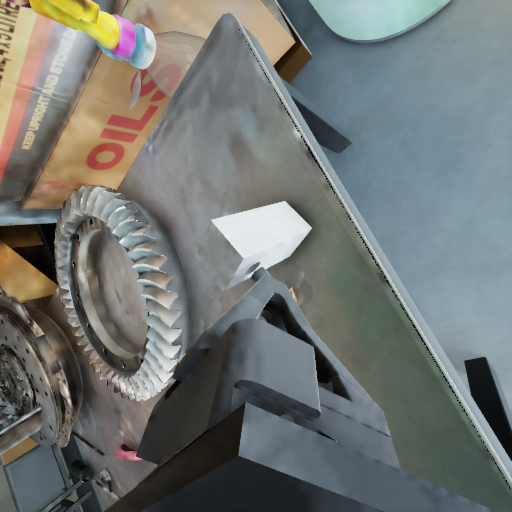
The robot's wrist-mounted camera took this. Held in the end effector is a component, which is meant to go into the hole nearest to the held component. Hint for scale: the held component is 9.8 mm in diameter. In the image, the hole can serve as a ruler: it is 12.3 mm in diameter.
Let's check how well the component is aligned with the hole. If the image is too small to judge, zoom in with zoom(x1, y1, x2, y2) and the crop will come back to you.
zoom(200, 220, 300, 320)
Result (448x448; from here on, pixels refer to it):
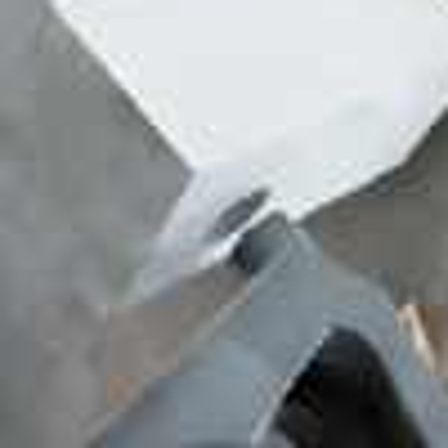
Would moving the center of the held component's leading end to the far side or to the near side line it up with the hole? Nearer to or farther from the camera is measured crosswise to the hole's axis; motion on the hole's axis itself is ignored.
far side
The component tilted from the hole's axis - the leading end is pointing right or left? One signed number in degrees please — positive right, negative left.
-1
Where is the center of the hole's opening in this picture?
(236, 217)
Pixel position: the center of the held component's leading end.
(254, 234)
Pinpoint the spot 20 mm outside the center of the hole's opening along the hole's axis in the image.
(329, 325)
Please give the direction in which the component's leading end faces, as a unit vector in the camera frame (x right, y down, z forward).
[-0.64, -0.71, 0.30]
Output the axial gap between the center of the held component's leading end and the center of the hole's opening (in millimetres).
6.0
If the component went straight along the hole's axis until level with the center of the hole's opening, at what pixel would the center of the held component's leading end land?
(226, 200)
